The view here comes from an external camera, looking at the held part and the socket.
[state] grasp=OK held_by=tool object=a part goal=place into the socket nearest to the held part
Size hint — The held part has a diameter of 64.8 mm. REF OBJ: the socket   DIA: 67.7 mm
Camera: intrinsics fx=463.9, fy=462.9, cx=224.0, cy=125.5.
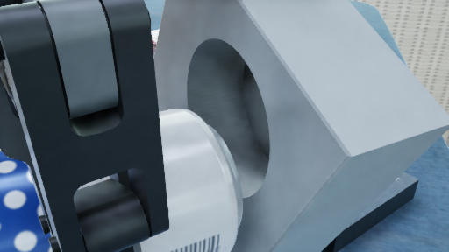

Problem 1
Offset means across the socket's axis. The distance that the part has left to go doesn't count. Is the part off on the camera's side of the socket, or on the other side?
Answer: the other side
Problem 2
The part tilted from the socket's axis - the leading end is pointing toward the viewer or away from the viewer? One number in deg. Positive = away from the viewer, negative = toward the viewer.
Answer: 0
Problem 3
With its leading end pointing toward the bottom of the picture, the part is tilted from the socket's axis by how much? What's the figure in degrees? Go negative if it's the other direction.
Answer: 0
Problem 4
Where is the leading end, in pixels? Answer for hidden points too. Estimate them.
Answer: (212, 178)
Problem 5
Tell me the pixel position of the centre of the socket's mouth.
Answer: (222, 119)
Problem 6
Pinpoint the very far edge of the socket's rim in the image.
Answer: (192, 131)
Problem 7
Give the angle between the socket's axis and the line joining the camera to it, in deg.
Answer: 63
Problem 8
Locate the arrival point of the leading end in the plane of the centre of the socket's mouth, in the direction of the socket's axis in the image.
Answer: (229, 173)
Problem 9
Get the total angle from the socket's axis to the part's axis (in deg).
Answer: 0
